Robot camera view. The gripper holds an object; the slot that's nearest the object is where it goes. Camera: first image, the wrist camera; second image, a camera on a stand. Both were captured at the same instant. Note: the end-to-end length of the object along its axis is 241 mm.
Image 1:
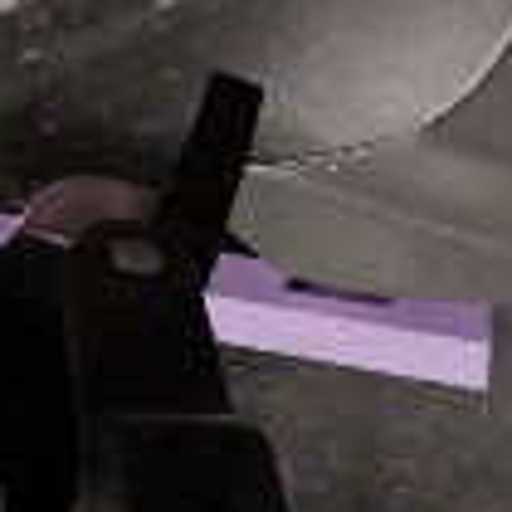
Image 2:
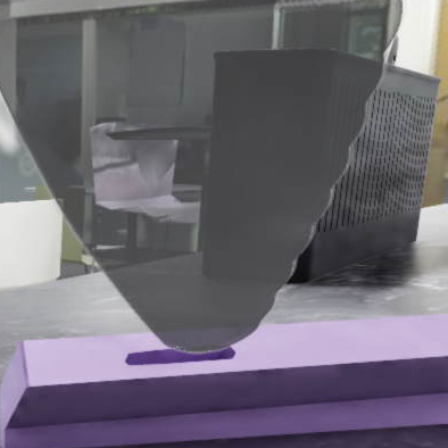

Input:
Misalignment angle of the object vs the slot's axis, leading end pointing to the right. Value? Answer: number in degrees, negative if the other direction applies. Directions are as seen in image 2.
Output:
19.8
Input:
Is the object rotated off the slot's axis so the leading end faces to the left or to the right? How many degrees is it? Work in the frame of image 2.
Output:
Right, 19.8 degrees
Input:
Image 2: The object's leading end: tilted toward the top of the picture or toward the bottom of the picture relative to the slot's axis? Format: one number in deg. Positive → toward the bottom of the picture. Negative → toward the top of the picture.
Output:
9.0
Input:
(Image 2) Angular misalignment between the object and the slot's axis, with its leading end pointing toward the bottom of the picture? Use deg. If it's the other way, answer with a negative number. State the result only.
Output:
9.0
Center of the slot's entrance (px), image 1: [337, 292]
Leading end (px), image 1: [313, 280]
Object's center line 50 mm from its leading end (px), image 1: [362, 246]
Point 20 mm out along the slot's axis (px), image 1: [329, 254]
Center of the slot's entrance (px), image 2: [180, 355]
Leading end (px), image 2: [210, 350]
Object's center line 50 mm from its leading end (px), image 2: [206, 194]
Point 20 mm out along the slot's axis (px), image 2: [214, 317]
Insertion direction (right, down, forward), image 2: [-0.15, 0.37, 0.92]
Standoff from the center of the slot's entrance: 3 mm
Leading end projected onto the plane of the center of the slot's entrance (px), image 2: [204, 356]
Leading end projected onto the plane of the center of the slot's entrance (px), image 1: [314, 285]
